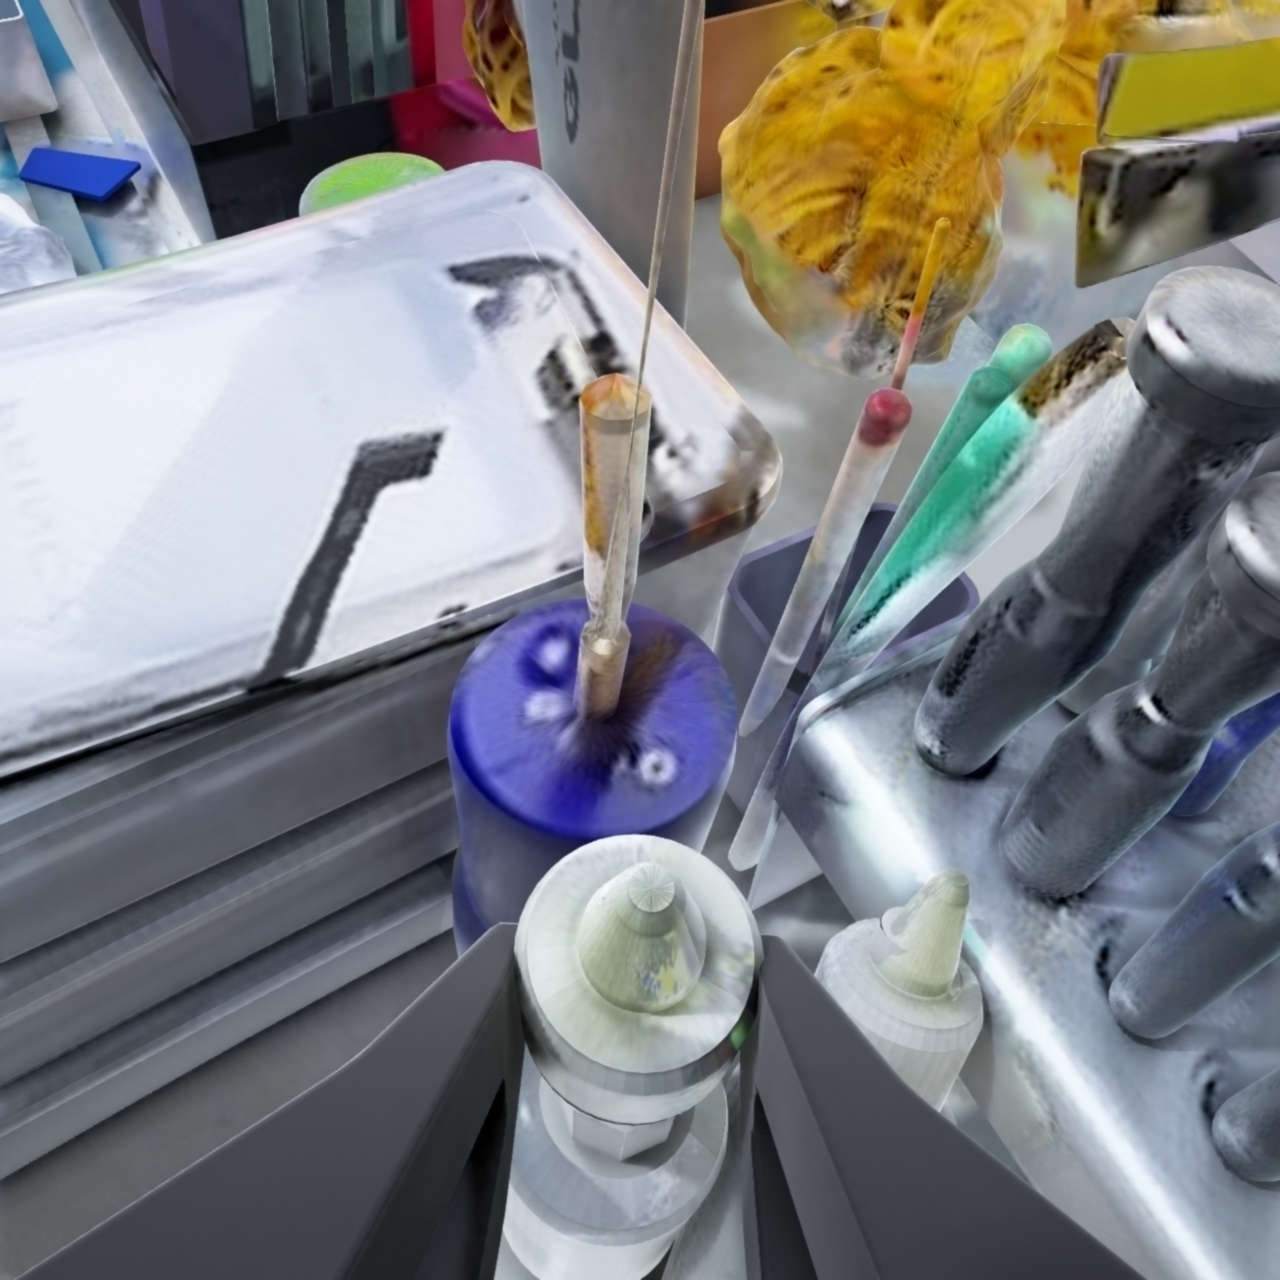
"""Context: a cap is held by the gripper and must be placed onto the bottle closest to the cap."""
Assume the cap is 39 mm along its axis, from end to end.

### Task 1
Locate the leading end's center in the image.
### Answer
[629, 1008]
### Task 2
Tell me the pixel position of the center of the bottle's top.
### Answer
[624, 1057]
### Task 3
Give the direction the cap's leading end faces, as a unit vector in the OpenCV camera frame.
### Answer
[-0.03, 0.51, 0.86]
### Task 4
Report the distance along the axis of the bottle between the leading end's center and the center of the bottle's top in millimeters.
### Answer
Unclear when looking along the axis: roughly 25 to 41 mm. A side view would help.
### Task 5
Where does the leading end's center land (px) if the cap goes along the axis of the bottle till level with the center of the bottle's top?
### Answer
[616, 1086]
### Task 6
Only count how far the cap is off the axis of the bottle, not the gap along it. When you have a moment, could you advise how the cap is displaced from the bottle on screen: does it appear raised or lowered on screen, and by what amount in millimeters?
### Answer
Lowered, 3.6 mm
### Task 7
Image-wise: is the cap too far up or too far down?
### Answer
Too far down
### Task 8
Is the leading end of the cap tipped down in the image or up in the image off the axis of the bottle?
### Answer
up
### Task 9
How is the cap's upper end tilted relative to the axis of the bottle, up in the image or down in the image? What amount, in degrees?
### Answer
3 degrees down
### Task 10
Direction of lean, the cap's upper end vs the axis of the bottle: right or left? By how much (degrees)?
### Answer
1 degree left
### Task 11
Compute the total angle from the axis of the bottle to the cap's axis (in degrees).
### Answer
4
